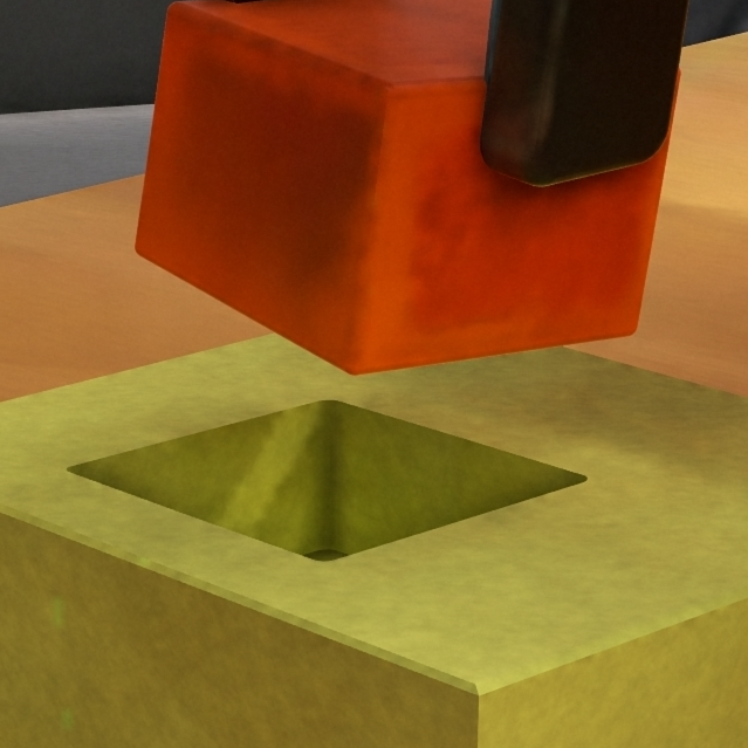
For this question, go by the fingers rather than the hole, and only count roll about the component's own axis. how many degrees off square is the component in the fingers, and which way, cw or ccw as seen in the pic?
10° cw
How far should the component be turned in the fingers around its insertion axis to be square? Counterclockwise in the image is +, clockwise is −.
10°
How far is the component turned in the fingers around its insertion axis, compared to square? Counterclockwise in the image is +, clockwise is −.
-10°
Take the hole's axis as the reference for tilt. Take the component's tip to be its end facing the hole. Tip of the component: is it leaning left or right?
Left.
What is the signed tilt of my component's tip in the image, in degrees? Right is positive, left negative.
-6°
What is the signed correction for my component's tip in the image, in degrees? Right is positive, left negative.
6°
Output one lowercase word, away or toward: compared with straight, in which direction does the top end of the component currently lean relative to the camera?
toward
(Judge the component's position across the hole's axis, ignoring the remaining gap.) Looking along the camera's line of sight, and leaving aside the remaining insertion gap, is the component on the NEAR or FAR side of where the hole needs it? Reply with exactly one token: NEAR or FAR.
FAR
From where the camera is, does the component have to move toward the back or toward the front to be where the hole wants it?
front
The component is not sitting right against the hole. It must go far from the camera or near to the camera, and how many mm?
Near to the camera, by 6.8 mm.
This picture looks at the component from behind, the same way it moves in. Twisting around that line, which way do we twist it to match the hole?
Counterclockwise.
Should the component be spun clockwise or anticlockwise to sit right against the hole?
anticlockwise
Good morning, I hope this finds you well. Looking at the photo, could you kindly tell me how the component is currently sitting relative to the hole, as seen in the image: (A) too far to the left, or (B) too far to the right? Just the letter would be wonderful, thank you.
B
